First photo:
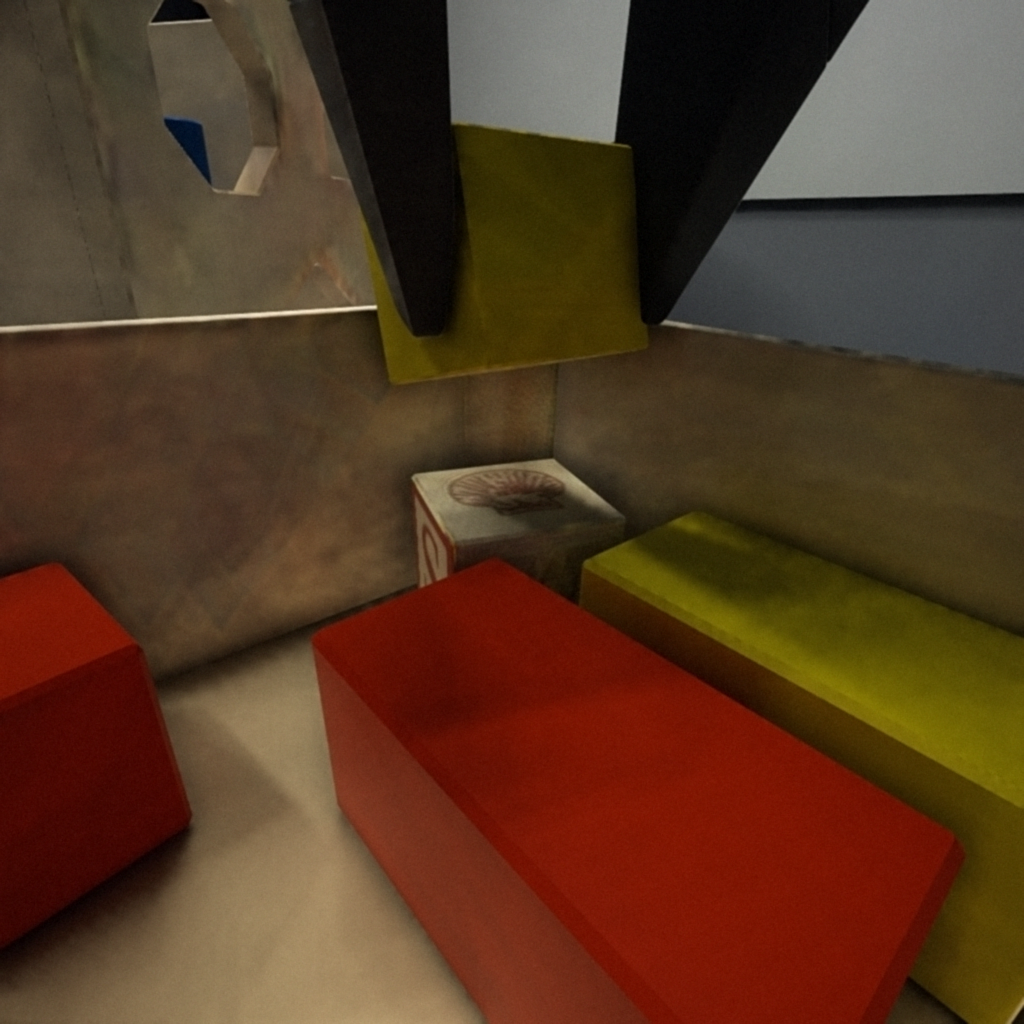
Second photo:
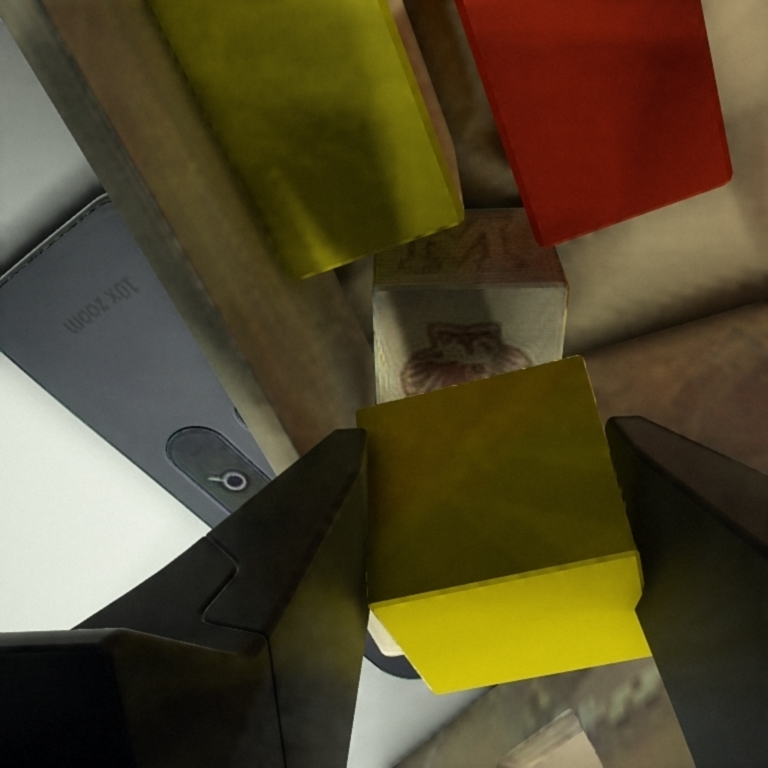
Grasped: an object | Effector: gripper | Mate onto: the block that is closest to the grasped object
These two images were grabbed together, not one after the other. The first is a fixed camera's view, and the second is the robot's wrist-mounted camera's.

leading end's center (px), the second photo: [488, 443]

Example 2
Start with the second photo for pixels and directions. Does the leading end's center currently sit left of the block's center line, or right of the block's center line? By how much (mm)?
right, 1.5 mm

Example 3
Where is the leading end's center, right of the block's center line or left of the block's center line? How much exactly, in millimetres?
right, 1.5 mm
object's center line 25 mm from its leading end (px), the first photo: [491, 191]
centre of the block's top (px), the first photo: [511, 493]
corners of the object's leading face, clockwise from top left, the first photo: [388, 385], [487, 368], [650, 348], [531, 366]
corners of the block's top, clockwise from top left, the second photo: [370, 287], [571, 282], [555, 436], [377, 440]

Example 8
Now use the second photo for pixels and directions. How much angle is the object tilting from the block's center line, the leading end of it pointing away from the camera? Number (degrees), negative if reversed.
-15.3

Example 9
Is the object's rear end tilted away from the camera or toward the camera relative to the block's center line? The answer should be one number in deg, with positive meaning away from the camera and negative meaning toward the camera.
15.3

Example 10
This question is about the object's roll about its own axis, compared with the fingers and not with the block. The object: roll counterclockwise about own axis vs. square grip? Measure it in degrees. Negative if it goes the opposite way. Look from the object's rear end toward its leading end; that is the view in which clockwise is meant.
13.7
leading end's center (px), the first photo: [514, 367]
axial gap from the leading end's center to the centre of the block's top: 22.3 mm
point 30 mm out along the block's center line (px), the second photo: [484, 497]

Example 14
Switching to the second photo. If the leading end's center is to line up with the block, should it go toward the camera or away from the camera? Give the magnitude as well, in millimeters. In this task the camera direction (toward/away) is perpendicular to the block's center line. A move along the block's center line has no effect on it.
away, 2.5 mm

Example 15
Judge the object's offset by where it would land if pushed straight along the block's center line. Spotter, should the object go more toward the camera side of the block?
No
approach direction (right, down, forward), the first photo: [-0.02, 0.90, 0.43]
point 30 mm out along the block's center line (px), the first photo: [516, 312]
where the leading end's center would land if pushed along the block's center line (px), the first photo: [511, 500]
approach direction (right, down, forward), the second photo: [0.01, -0.59, 0.81]

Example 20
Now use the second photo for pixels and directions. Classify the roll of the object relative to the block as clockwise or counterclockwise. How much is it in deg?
counterclockwise, 15.6 degrees

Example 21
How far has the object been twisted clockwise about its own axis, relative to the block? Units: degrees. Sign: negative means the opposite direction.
-15.6

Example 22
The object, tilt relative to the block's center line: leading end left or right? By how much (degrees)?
left, 2.0 degrees

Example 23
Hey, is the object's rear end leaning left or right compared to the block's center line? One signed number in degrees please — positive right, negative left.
2.0
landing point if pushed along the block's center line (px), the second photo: [475, 352]
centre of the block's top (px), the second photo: [468, 366]
